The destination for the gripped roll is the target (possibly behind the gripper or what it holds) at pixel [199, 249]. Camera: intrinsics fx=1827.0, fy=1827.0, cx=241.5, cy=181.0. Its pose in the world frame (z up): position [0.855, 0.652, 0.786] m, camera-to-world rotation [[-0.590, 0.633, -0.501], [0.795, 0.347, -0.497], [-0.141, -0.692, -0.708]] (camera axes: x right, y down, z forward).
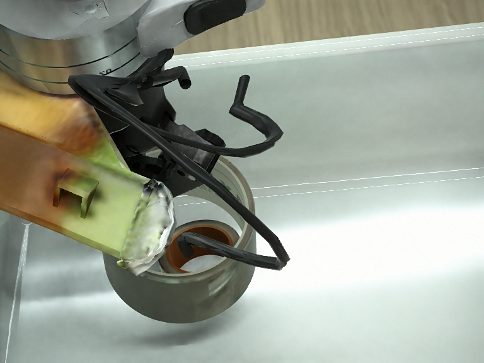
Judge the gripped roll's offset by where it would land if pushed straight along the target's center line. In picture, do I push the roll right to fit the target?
Yes
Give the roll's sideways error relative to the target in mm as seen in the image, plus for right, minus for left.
-11 mm
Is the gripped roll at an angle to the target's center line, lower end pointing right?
no
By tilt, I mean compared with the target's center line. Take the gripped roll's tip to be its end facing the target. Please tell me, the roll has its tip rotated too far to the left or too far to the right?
Too far to the left.
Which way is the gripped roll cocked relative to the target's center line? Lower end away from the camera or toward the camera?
away
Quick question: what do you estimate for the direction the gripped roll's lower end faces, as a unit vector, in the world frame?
[-0.11, -0.22, -0.97]
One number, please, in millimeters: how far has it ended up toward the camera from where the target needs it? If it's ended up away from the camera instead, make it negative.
+12 mm
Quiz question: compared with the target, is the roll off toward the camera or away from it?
Toward it
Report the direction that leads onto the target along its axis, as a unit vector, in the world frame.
[0.00, 0.00, -1.00]
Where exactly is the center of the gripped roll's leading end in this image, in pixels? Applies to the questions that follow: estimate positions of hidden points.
(180, 254)
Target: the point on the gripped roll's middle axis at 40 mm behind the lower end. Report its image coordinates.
(176, 217)
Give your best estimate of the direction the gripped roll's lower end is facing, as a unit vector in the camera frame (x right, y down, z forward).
[0.02, 0.53, 0.85]
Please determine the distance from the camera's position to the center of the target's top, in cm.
103.8 cm
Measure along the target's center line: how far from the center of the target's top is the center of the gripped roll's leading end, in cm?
1.3 cm
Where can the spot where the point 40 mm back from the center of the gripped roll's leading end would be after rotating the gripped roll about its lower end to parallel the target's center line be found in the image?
(167, 205)
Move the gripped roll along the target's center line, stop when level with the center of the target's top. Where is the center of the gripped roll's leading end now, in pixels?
(183, 269)
